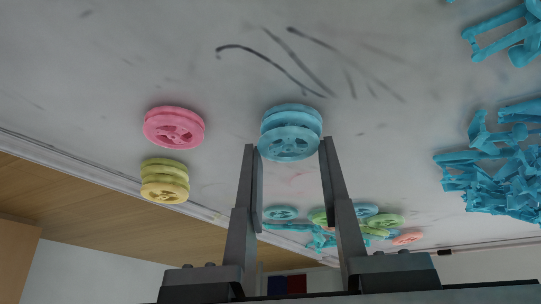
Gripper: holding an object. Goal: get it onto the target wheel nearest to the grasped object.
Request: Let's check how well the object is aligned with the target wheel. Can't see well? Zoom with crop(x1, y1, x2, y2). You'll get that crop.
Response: crop(220, 80, 340, 200)
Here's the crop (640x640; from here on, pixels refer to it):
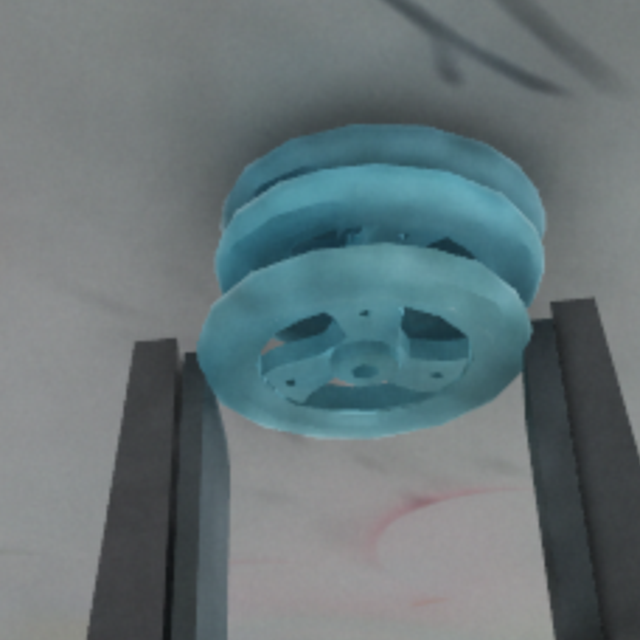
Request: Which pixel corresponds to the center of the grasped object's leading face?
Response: (362, 324)
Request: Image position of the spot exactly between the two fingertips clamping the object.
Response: (370, 386)
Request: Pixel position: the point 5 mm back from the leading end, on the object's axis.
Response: (365, 371)
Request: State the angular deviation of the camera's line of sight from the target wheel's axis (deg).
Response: 60 deg
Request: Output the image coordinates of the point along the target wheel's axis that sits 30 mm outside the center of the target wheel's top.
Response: (377, 595)
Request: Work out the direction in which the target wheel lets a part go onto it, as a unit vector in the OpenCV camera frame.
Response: [0.03, -0.89, 0.46]
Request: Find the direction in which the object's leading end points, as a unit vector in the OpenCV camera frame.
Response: [-0.04, -0.87, 0.49]
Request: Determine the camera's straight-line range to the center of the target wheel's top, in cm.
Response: 18.3 cm
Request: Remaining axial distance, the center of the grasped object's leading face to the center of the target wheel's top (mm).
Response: 3.1 mm
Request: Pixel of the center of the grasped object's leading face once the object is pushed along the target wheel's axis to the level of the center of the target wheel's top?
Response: (362, 294)
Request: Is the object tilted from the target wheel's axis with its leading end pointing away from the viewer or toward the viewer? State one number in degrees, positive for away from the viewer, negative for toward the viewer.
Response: +1
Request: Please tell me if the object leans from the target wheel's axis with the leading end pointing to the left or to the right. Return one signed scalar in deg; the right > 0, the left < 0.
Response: -4
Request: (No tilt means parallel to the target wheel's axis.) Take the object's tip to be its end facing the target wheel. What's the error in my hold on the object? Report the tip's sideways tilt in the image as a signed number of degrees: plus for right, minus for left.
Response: -4°
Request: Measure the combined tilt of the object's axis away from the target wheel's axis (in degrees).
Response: 4 deg
